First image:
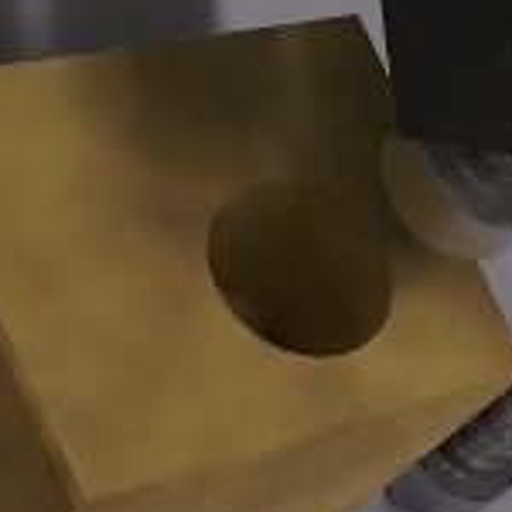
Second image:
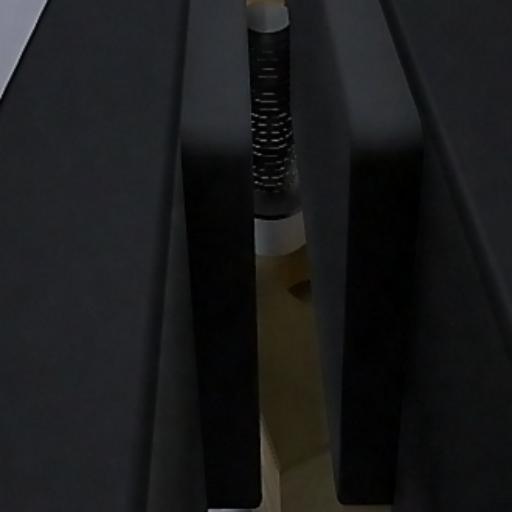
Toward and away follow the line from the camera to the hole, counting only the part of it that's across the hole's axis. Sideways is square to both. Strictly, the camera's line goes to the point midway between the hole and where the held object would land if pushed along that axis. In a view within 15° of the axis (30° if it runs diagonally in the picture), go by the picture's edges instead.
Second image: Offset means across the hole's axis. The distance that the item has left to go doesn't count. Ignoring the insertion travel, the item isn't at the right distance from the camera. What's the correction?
Move it farther from the camera.
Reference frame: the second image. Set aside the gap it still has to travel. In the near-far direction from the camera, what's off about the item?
It's too near the camera.
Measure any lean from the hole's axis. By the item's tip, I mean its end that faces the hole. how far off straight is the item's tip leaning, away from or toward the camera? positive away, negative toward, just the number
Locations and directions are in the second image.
-4°
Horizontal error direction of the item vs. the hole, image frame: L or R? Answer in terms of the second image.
L
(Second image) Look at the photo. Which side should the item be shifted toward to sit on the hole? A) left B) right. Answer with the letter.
B
